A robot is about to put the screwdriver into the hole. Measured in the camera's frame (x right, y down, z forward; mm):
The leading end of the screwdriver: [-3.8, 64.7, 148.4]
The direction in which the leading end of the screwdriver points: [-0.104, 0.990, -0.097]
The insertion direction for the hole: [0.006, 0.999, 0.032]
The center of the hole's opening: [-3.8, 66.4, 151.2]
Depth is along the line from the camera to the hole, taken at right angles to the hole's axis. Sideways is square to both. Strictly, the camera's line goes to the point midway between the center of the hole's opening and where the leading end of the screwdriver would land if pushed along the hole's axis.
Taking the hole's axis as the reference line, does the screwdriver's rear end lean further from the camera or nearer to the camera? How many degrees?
Further, 7.3°
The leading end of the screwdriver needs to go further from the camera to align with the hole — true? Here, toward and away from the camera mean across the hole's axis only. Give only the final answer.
Yes
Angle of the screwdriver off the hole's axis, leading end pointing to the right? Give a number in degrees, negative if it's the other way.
-6.5
